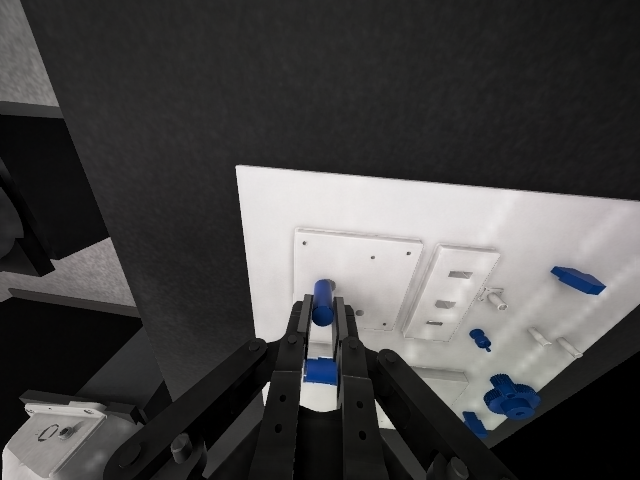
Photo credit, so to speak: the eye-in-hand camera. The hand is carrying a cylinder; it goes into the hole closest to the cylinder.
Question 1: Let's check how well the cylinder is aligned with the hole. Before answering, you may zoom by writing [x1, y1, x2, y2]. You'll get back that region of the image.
[260, 220, 380, 340]
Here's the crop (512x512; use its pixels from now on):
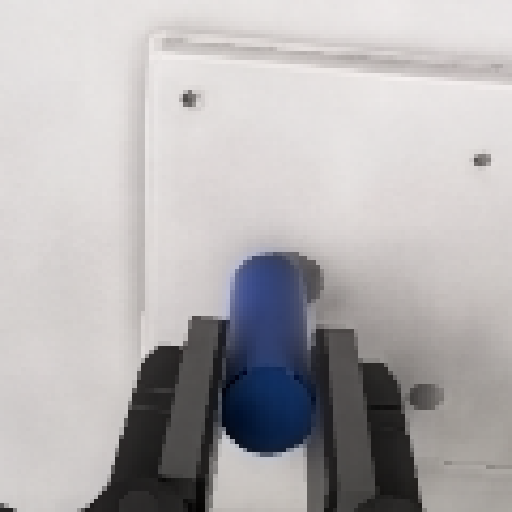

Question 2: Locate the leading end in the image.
(267, 287)

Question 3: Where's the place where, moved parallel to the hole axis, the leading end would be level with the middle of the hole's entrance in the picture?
(269, 268)

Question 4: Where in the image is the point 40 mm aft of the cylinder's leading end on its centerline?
(267, 383)

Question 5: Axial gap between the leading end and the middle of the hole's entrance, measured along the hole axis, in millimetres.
6.4 mm

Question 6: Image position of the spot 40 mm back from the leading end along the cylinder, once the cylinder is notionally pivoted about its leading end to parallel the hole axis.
(257, 440)

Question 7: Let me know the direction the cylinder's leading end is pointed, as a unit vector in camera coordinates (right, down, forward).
[0.01, -0.18, 0.98]

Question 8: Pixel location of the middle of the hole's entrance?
(285, 281)

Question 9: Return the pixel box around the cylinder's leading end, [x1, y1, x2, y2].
[231, 252, 304, 321]

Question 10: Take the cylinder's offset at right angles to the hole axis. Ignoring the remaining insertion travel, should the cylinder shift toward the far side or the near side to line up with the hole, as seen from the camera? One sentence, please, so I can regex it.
It should shift toward the far side.

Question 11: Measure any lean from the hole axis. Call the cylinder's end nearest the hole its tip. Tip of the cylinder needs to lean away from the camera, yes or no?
No
